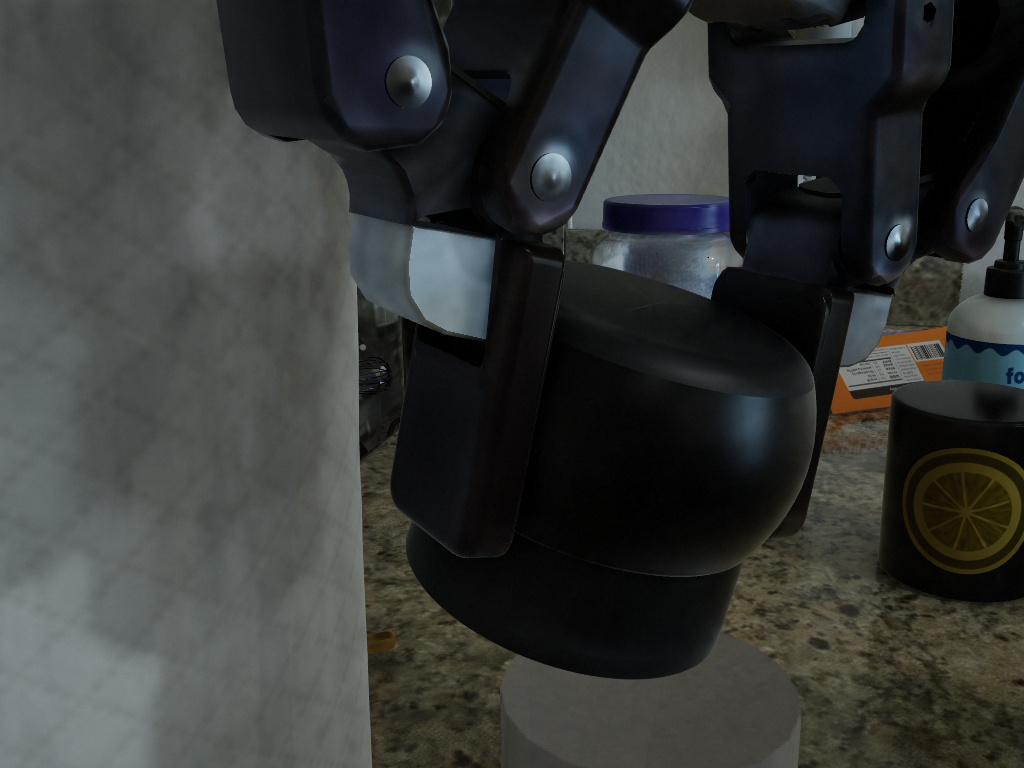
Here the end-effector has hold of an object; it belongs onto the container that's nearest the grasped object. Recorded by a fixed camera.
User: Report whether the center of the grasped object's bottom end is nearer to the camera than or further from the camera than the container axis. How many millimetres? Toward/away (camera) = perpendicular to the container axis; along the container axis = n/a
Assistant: further, 9 mm

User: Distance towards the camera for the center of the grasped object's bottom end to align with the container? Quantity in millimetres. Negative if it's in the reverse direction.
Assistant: 9

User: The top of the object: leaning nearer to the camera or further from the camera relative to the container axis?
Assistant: nearer

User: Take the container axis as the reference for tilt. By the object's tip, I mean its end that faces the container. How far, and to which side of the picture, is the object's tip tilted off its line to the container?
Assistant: 16.5° to the left

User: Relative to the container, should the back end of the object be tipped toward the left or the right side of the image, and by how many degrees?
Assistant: Toward the left side, 16.5 degrees

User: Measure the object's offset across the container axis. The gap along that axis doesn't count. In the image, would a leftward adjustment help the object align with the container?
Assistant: No

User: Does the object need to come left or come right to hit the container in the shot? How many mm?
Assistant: Right, 13 mm
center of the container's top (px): (648, 687)
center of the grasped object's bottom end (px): (562, 578)
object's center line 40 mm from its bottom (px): (645, 327)
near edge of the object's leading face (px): (551, 668)
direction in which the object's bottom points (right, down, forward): [-0.27, 0.91, 0.31]
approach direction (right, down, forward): [0.01, 0.97, 0.26]
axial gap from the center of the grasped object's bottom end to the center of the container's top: 12 mm
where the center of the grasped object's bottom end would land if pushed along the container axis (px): (562, 653)
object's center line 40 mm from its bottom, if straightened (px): (562, 312)
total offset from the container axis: 15 mm
